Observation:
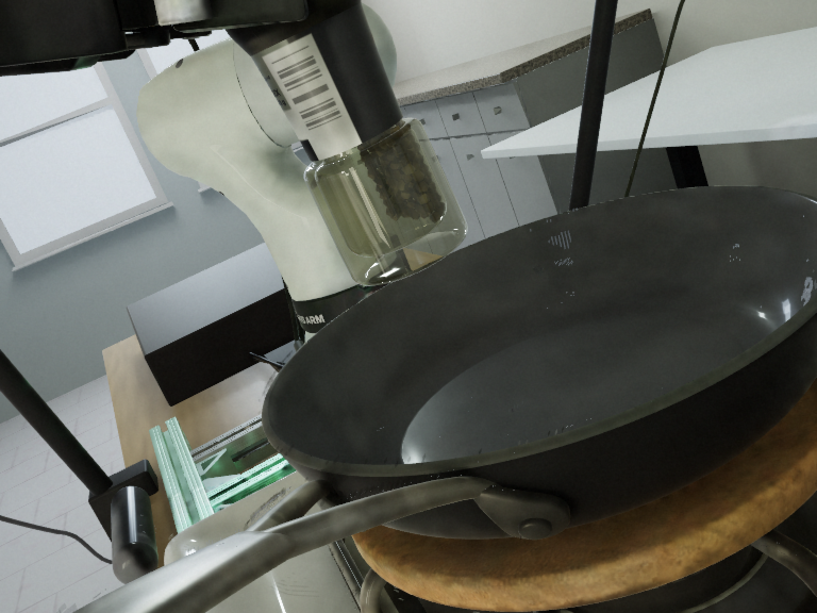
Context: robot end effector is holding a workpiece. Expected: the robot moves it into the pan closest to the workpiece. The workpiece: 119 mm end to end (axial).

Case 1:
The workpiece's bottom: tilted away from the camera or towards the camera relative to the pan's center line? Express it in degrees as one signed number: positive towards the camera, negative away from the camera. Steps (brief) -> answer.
If it were straight, the workpiece would be seen about 76° from end-on
It's seen about 73° from end-on
Its back end leans 76 - 73 = 3° towards the camera, so its bottom points away from the camera
So: -3
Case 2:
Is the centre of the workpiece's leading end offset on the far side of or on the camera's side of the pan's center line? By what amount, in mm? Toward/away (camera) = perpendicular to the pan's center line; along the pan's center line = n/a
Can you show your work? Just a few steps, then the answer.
Bottom at (412, 256), pan at (529, 300)
Gap along the axis ≈ 32.5 mm
Pushed straight in, it lands at (445, 341)
Its miss has a component of 9.3 px towards the camera
Scale that way ≈ 0.95 px/mm
Offset = 9.3 / 0.95 = 9.8 mm
So: camera's side, 9.8 mm
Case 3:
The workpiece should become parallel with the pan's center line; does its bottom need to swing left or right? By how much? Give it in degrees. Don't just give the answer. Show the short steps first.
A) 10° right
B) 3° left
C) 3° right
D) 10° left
Bottom at (412, 256)
50 mm back along its center line: (347, 119)
If it were straight, that would be at (356, 114)
The difference has a component of 9.4 px left
At about 3.14 px/mm, that's 9.4 / 3.14 = 3.0 mm
Its back end leans asin(3.0 / 50) = 3° that way, so its bottom points right
So: B
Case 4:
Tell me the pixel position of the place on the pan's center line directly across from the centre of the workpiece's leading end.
(499, 216)
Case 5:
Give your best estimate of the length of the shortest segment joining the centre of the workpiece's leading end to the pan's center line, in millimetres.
34.1 mm
